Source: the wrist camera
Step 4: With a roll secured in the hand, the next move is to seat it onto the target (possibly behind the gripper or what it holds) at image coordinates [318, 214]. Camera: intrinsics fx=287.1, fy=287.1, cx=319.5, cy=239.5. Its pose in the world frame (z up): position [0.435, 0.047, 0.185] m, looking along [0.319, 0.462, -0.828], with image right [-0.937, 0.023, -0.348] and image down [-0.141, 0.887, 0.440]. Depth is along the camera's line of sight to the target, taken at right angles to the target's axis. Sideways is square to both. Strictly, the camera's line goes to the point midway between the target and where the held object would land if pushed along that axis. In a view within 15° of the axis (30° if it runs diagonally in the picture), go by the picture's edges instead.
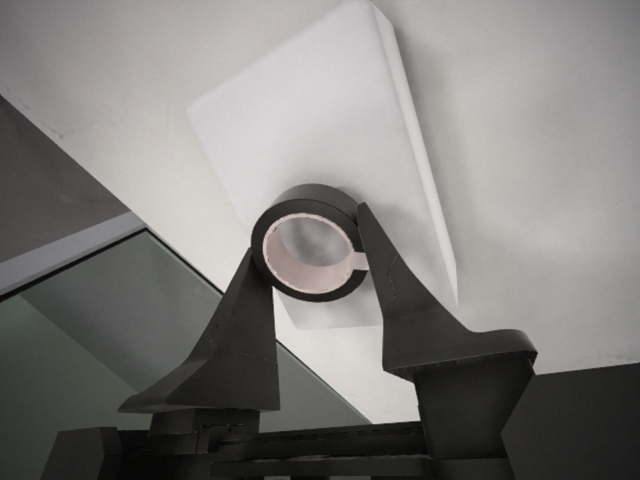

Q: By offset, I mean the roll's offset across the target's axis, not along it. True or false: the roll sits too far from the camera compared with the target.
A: True

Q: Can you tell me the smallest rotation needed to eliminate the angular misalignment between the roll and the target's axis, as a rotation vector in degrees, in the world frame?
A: [2, 9, 0]

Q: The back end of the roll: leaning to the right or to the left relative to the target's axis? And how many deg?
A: 9° right

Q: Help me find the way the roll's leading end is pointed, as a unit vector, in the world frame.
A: [0.16, -0.04, -0.99]
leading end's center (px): [316, 235]
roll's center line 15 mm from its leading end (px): [310, 250]
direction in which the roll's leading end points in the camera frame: [0.19, -0.49, 0.85]
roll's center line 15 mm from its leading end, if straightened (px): [305, 249]
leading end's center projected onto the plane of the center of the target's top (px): [323, 226]
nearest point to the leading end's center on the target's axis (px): [311, 222]
